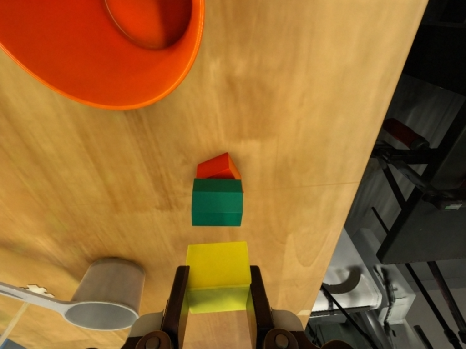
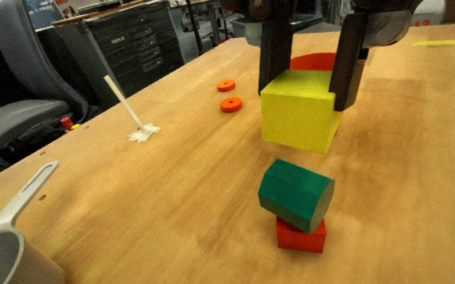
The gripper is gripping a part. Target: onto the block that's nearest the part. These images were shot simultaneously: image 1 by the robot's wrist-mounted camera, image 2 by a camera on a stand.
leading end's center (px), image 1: (219, 254)
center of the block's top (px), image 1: (216, 219)
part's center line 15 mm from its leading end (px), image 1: (219, 278)
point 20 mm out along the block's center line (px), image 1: (216, 242)
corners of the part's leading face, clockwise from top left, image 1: (188, 242), (246, 238), (246, 265), (195, 269)
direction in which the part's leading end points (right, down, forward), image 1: [-0.05, -0.61, 0.79]
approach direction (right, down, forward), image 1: [-0.06, -0.61, 0.79]
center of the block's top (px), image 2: (295, 174)
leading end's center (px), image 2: (301, 131)
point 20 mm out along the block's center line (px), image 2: (295, 152)
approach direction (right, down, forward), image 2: [0.20, 0.77, 0.60]
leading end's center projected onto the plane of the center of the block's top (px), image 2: (301, 171)
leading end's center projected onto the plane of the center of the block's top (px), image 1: (218, 215)
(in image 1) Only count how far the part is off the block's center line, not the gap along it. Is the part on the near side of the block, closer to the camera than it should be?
Yes
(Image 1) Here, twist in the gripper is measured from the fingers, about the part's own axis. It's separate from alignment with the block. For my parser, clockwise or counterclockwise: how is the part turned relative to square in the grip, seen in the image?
counterclockwise
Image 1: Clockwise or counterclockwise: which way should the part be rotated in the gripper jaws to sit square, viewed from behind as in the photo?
Clockwise
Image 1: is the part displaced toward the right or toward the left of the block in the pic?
toward the right
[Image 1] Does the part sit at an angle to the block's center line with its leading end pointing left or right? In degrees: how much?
0°
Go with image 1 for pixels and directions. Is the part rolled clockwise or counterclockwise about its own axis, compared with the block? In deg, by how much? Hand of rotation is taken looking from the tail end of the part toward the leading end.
8° counterclockwise
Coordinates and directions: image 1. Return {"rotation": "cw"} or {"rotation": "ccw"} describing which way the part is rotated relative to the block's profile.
{"rotation": "ccw"}
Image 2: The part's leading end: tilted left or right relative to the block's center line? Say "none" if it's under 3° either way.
none
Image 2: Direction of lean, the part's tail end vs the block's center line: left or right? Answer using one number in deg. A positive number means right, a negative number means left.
0
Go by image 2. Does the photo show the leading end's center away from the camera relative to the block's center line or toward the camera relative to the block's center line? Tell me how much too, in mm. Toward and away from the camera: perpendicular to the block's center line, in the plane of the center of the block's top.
3.3 mm away
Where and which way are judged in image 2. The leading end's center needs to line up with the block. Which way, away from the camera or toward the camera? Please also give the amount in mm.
3.3 mm toward
